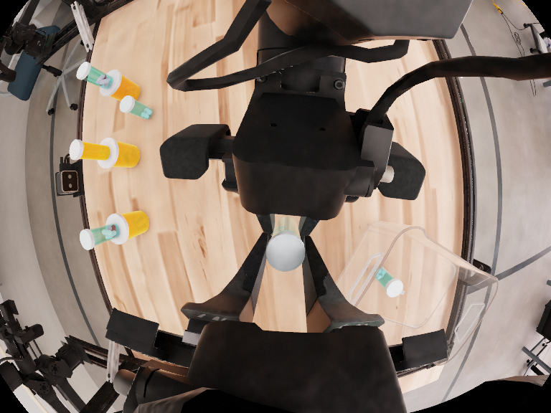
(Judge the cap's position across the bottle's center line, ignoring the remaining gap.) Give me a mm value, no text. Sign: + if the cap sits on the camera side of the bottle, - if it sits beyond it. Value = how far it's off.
-2

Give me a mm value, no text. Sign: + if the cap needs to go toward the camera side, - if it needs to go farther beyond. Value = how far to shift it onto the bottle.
2

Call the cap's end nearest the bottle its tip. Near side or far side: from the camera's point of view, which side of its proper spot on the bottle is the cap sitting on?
Far side
